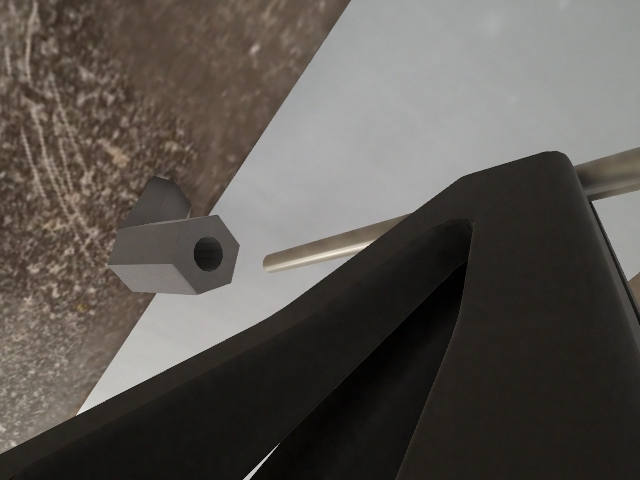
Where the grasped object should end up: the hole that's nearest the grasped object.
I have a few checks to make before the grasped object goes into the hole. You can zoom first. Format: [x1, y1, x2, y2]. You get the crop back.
[150, 130, 410, 390]
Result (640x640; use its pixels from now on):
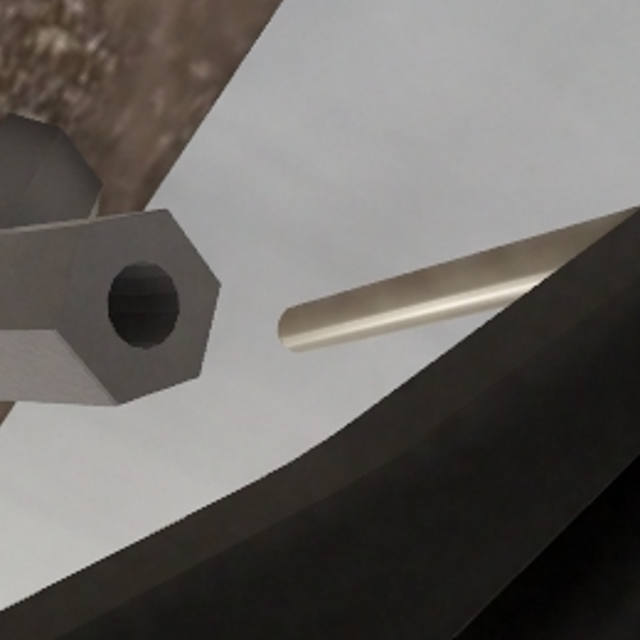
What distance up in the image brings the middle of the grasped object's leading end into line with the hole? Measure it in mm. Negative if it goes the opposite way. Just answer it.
+3
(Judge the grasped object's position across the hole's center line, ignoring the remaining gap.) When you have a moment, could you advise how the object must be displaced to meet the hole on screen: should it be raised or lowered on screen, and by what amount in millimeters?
Raised, 3 mm
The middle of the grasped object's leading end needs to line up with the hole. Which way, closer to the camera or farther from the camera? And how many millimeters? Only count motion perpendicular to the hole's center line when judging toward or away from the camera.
farther, 3 mm
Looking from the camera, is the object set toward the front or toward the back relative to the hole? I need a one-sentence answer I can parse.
It is set toward the front.
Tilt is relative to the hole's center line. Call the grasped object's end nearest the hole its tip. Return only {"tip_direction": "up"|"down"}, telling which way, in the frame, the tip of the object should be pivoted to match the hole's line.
{"tip_direction": "up"}
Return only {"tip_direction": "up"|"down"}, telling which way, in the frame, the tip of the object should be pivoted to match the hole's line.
{"tip_direction": "up"}
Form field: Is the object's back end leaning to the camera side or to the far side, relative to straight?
The back end leans 11° to the camera side.
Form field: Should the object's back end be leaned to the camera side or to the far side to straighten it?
The back end should be leaned 11° to the far side.
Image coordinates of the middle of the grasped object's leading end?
(293, 331)
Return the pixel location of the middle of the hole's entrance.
(144, 305)
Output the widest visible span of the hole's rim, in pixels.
87 px
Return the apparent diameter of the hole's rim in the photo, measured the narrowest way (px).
71 px
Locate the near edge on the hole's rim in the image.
(106, 305)
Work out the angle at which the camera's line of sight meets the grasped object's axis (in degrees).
34 degrees
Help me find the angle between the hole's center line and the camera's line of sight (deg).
37 degrees
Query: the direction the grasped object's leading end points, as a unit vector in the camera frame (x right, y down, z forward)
[-0.64, 0.18, 0.75]
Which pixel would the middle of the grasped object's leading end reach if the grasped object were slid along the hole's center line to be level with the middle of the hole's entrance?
(124, 333)
